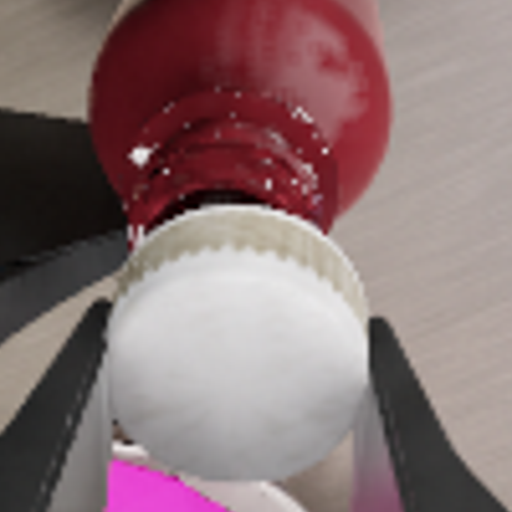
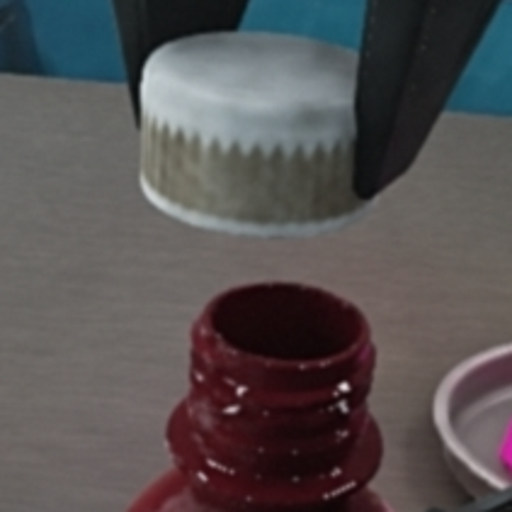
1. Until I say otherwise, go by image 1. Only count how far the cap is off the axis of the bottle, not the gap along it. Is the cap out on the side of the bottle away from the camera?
No

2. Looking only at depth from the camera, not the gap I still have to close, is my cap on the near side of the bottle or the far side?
It's on the near side.

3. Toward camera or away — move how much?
4.4 mm away from the camera.

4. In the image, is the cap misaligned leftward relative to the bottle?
No

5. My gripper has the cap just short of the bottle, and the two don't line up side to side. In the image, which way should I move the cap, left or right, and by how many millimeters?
Left, 3.1 mm

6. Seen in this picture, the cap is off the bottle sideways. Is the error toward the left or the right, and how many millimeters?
Toward the right, 3.1 mm
